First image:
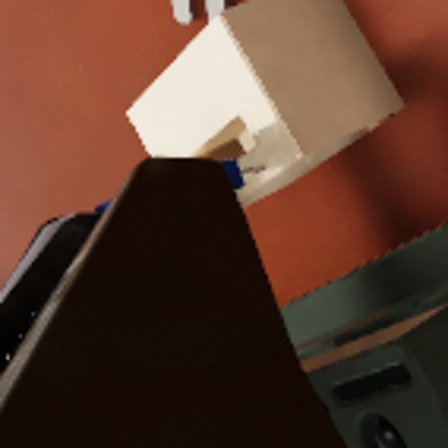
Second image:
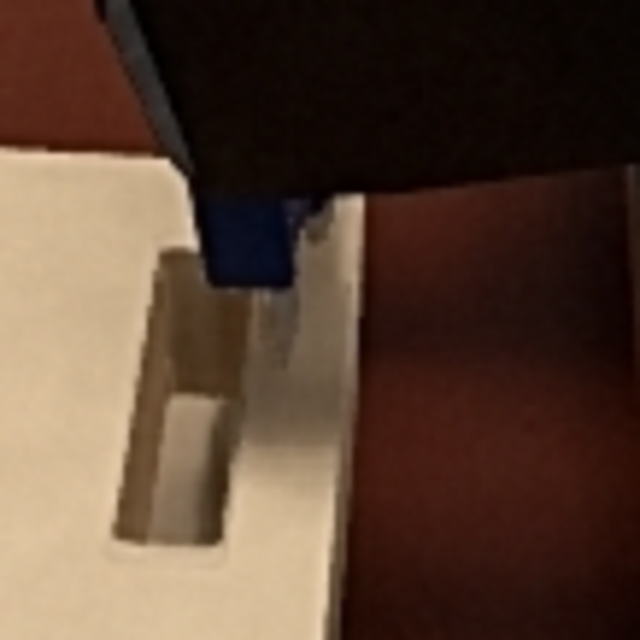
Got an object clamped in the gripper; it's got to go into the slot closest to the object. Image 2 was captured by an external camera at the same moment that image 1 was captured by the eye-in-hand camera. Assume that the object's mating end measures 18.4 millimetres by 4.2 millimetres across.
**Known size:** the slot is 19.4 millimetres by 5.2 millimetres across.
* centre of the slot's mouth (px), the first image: x=217, y=153
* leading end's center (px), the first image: x=240, y=178
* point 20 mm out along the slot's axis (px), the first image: x=112, y=202
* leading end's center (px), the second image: x=305, y=287
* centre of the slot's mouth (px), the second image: x=188, y=389
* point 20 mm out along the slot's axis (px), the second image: x=171, y=77
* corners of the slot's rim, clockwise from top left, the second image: x=159, y=247, x=257, y=252, x=221, y=548, x=110, y=541
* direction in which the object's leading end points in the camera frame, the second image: [0.12, 0.71, 0.69]
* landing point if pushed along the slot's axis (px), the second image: x=304, y=318
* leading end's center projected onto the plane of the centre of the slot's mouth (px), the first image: x=251, y=172
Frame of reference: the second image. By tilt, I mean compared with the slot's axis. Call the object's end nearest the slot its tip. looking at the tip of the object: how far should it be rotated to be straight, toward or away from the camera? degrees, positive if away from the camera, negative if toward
+7°
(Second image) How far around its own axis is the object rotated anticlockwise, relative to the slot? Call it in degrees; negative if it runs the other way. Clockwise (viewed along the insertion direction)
-7
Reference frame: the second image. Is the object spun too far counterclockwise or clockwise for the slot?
Clockwise
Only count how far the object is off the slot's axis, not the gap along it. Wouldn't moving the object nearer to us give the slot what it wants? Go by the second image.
Yes
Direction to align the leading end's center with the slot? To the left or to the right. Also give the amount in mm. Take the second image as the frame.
left, 6 mm
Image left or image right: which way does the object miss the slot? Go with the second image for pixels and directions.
Image right
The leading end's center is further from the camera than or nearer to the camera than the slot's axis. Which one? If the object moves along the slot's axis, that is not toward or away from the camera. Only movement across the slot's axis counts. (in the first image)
nearer
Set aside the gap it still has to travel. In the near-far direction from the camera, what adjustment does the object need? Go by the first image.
Move it farther from the camera.
